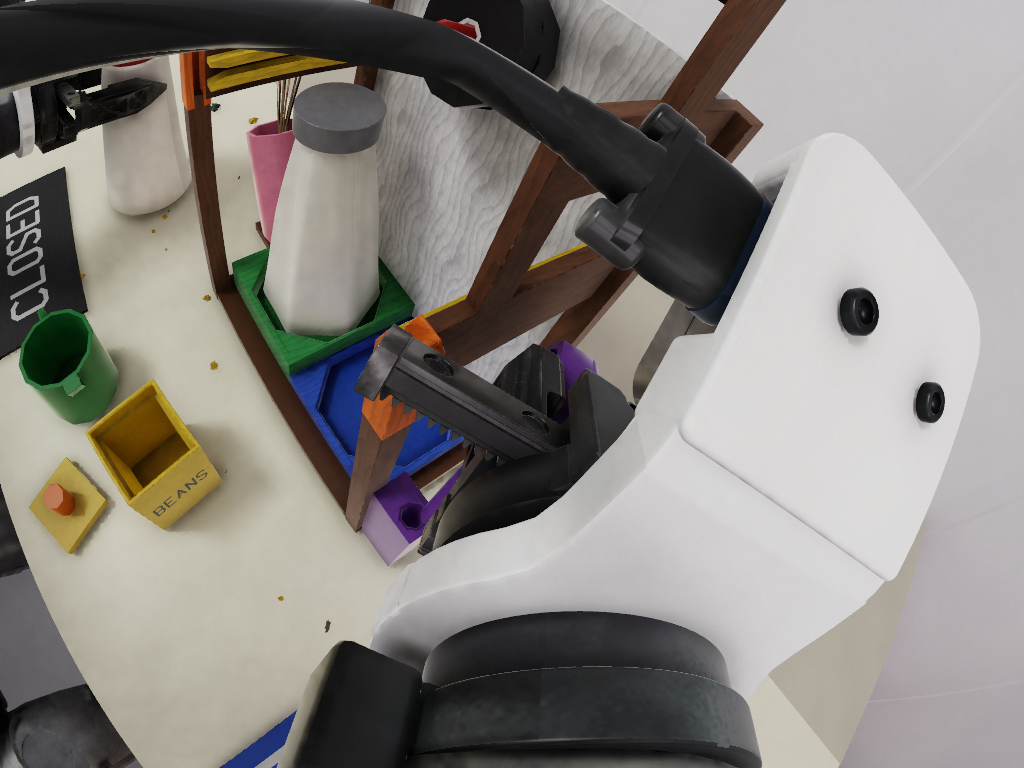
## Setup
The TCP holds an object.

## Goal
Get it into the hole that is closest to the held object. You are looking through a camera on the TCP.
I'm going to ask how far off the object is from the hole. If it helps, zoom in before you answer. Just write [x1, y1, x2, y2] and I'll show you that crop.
[380, 480, 480, 580]
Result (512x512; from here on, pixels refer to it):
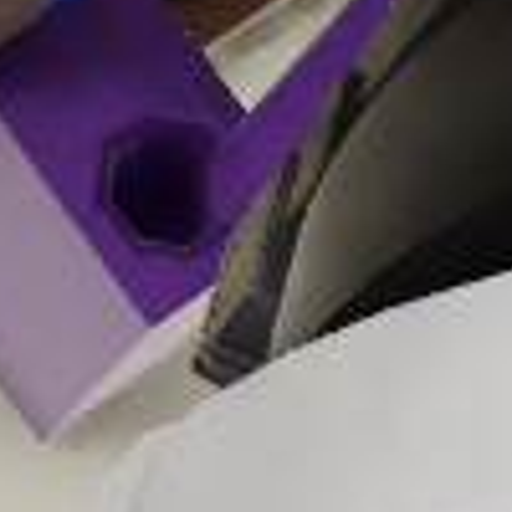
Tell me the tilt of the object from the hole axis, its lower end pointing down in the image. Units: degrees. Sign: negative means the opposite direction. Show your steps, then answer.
Lower end at (244, 197)
10 mm back along its center line: (288, 150)
If it were straight, that would be at (265, 173)
The difference has a component of 27.1 px up in the image
At about 10.94 px/mm, that's 27.1 / 10.94 = 2.5 mm
Its top leans asin(2.5 / 10) = 14° that way, so its lower end points down in the image
So: 14
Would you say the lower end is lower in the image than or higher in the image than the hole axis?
lower
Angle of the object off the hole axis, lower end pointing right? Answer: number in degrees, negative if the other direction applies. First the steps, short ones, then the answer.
Lower end at (244, 197)
10 mm back along its center line: (288, 150)
If it were straight, that would be at (265, 173)
The difference has a component of 22.6 px right
At about 11.17 px/mm, that's 22.6 / 11.17 = 2.0 mm
Its top leans asin(2.0 / 10) = 12° that way, so its lower end points left
So: -12
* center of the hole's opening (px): (172, 182)
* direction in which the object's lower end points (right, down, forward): [-0.51, 0.61, 0.60]
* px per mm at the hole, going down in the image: 10.5
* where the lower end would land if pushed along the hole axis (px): (238, 203)
